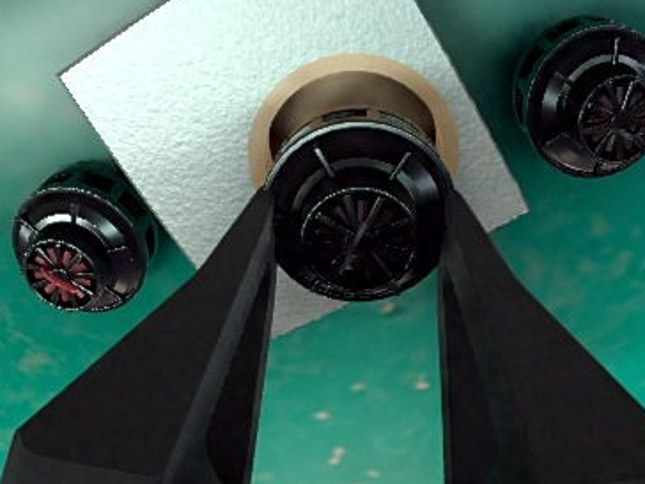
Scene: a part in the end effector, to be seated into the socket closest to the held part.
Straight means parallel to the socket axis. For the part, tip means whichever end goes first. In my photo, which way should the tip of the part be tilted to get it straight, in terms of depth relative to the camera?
Toward the camera
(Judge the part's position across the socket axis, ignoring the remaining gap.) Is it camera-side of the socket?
No.
